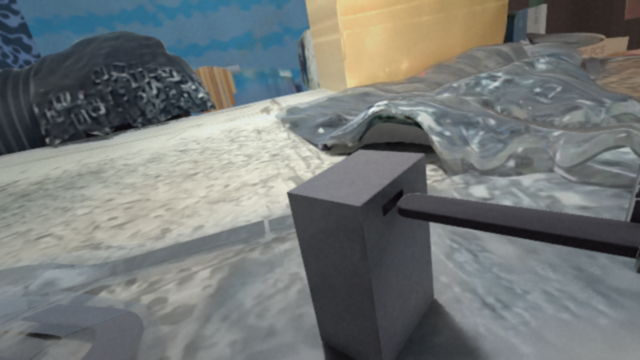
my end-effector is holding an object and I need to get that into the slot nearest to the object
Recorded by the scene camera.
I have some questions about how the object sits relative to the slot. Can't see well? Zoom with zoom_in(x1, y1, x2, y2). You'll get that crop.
zoom_in(340, 110, 590, 360)
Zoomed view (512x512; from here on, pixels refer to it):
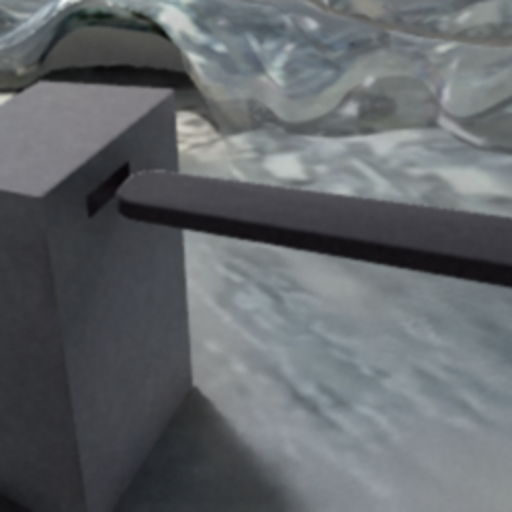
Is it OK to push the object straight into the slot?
Not yet. Tilt the object's back end 5° towards the camera, pivoting on its leading end. Turn it 4° counterclockwise, as seen from its back end. Then slide it straight in.
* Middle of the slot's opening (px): (109, 188)
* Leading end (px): (123, 190)
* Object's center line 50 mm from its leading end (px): (423, 237)
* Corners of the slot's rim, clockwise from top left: (85, 197), (128, 160), (130, 181), (88, 219)
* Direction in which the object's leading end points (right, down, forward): [-0.81, -0.11, 0.57]
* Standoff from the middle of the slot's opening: 3 mm
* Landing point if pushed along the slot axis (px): (108, 187)
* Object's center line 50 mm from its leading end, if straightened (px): (421, 240)
